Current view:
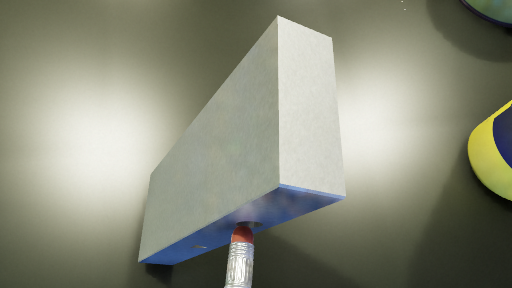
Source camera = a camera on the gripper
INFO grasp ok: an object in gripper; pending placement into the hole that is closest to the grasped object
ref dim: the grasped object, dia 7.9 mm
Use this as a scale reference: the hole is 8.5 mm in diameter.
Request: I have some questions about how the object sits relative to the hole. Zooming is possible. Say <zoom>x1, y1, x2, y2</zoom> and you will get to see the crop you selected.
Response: <zoom>190, 188, 290, 288</zoom>
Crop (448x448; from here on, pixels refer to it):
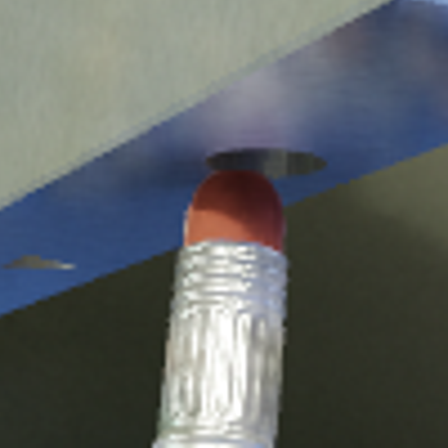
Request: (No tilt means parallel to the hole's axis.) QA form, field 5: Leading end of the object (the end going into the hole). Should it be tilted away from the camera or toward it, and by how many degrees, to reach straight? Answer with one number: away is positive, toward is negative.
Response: -11°
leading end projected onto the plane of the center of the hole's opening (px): (240, 164)
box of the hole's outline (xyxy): [205, 148, 326, 177]
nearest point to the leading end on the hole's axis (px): (265, 173)
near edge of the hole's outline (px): (266, 148)
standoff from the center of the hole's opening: 0.7 mm
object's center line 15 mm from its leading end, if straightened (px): (233, 404)
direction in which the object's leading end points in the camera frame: [0.06, -0.80, 0.60]
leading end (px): (239, 175)
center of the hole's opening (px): (265, 163)
